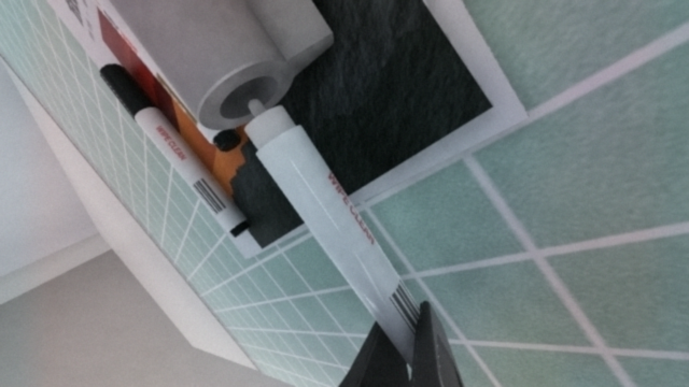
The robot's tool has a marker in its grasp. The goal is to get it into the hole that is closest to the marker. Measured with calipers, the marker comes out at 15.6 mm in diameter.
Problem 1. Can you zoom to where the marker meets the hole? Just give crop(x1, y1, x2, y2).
crop(110, 0, 380, 270)
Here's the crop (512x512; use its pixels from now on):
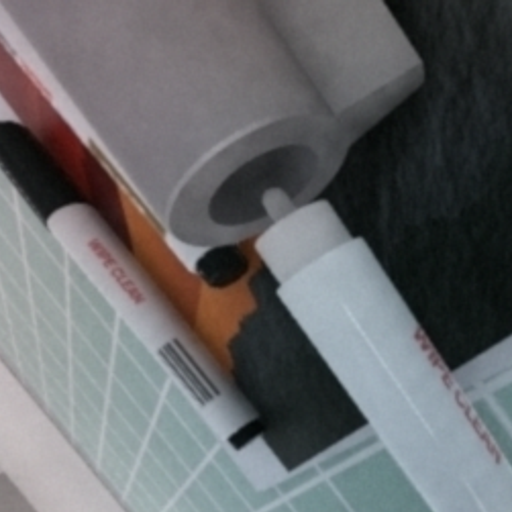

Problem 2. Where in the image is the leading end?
(268, 189)

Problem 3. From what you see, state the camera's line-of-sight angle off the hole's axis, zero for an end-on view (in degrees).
66

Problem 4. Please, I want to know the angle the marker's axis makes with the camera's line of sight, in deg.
73

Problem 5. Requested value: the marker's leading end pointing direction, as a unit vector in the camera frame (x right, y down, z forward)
[-0.54, -0.82, -0.20]

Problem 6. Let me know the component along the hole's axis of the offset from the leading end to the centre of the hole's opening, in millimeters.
1.9

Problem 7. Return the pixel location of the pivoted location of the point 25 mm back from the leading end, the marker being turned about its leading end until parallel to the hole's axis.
(365, 326)

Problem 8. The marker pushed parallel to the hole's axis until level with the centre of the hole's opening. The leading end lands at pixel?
(260, 179)

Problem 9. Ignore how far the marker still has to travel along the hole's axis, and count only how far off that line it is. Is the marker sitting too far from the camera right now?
No

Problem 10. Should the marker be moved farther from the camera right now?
Yes

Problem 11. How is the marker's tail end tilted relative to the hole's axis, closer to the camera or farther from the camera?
farther

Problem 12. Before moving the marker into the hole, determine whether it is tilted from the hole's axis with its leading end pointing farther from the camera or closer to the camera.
closer
